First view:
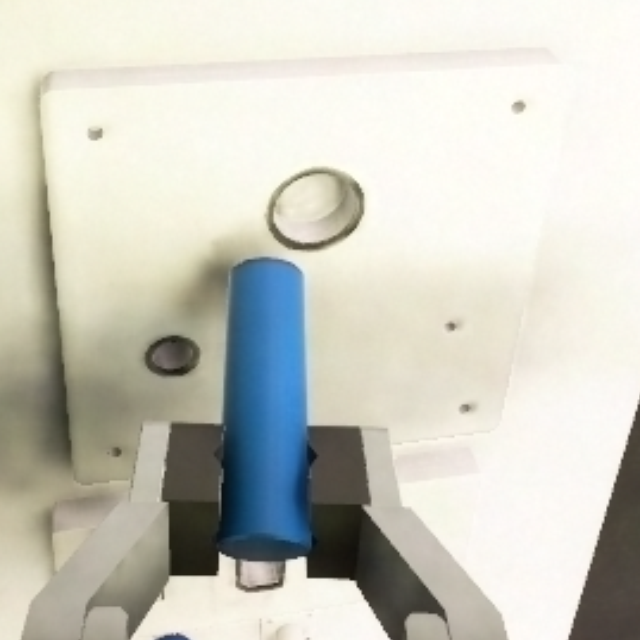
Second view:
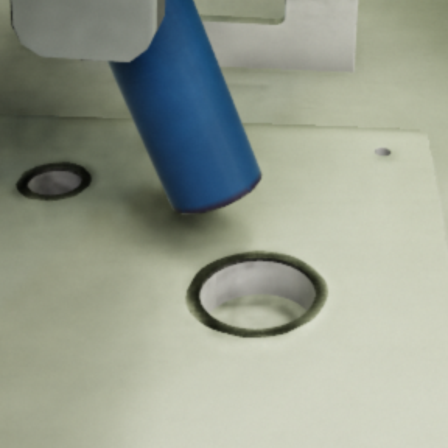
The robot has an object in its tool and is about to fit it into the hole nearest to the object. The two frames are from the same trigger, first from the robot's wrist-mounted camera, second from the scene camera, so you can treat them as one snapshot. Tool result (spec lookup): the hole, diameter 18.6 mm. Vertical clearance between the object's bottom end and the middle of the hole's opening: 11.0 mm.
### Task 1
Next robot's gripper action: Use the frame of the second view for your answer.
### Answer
Swing the object's rear end 19.6° right and 11.4° closer to the camera, pivoting on its leading end. Shift the object 6.2 mm right and 13.1 mm closer to the camera. Then guide it straight in.
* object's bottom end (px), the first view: (266, 275)
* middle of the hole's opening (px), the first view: (315, 210)
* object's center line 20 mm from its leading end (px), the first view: (265, 371)
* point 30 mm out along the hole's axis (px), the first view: (352, 308)
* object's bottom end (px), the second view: (218, 192)
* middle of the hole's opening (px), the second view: (258, 291)
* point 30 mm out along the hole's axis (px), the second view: (257, 132)
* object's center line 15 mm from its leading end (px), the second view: (184, 111)
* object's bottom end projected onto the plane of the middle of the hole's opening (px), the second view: (219, 245)
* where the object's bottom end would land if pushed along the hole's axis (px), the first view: (257, 241)
